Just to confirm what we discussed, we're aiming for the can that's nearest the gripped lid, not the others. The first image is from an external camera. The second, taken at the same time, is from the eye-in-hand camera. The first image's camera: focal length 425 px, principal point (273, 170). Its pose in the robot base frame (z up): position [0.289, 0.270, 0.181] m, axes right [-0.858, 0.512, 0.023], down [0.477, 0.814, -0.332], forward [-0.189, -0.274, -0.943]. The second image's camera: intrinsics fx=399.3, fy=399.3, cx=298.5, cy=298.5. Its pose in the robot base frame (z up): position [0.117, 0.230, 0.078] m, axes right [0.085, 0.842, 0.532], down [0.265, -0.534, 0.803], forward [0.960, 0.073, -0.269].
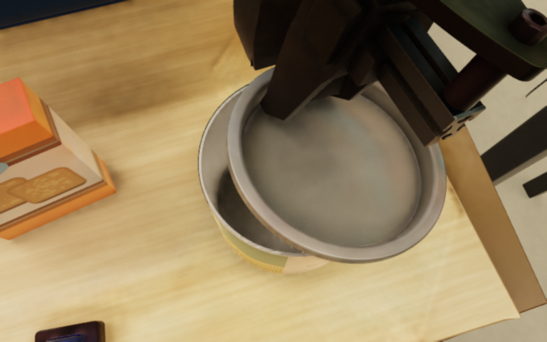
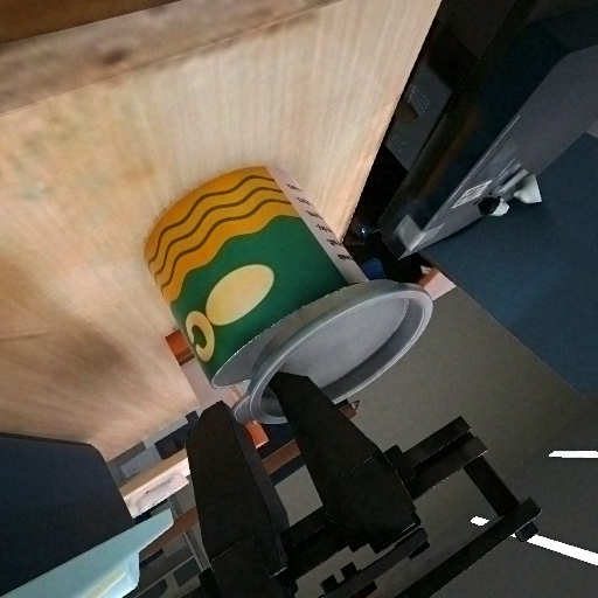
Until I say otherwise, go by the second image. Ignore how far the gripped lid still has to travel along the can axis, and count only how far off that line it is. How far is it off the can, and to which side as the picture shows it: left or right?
9.6 mm to the right

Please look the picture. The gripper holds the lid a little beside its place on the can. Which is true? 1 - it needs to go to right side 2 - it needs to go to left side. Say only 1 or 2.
2

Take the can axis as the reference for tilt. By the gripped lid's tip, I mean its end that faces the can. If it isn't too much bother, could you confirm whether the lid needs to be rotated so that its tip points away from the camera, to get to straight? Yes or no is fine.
No

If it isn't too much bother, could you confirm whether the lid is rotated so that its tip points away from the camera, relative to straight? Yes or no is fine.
Yes

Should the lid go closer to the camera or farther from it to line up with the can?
Farther

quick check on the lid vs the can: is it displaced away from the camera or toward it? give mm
toward the camera, 5.8 mm
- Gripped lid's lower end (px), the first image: (331, 162)
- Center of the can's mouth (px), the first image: (295, 158)
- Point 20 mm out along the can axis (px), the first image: (300, 133)
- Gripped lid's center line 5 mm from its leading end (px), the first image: (337, 154)
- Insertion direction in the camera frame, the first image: [-0.02, 0.33, 0.94]
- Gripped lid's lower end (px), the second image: (331, 342)
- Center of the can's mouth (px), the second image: (294, 338)
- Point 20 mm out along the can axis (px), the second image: (326, 387)
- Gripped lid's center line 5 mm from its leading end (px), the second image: (339, 354)
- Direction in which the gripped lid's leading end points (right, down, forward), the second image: [-0.47, -0.72, 0.51]
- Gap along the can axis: 9.3 mm
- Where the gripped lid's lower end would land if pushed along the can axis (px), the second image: (316, 319)
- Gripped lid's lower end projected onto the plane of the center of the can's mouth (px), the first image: (327, 172)
